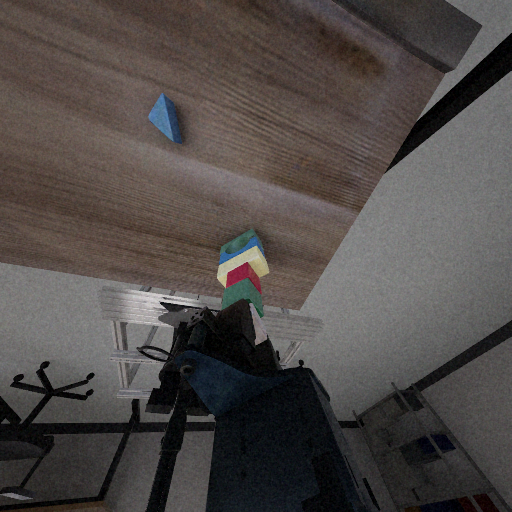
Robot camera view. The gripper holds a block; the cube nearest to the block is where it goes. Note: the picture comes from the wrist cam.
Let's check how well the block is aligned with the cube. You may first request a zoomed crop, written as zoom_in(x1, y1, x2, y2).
zoom_in(190, 270, 290, 370)
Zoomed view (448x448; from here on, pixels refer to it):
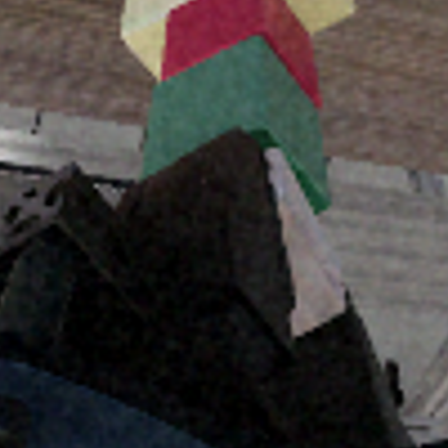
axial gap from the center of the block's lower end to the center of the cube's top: 8.4 mm
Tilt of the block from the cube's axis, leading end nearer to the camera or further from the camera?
further
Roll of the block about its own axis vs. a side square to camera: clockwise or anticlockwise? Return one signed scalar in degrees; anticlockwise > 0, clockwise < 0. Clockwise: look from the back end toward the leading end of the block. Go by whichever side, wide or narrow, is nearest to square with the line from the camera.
24
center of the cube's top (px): [238, 197]
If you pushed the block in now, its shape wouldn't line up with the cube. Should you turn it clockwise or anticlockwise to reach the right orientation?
Turn it anticlockwise.
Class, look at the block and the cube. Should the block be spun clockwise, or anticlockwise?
anticlockwise
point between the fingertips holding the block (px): [245, 247]
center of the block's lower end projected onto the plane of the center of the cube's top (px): [237, 198]
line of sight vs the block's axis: 38°
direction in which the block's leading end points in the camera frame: [-0.10, -0.28, 0.95]
